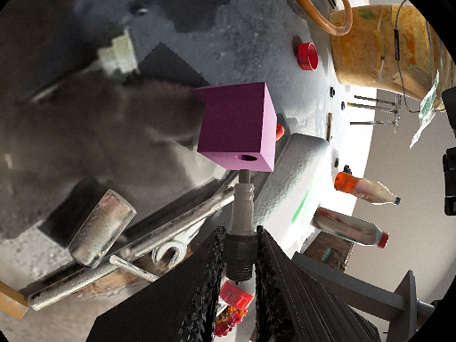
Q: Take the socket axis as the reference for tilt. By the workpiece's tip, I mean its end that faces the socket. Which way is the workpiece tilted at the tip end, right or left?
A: Left
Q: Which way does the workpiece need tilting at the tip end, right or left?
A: Right
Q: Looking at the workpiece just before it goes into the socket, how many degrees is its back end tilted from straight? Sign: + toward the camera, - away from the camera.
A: -5°
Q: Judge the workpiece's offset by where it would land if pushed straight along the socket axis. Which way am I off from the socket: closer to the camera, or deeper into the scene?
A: Closer to the camera.
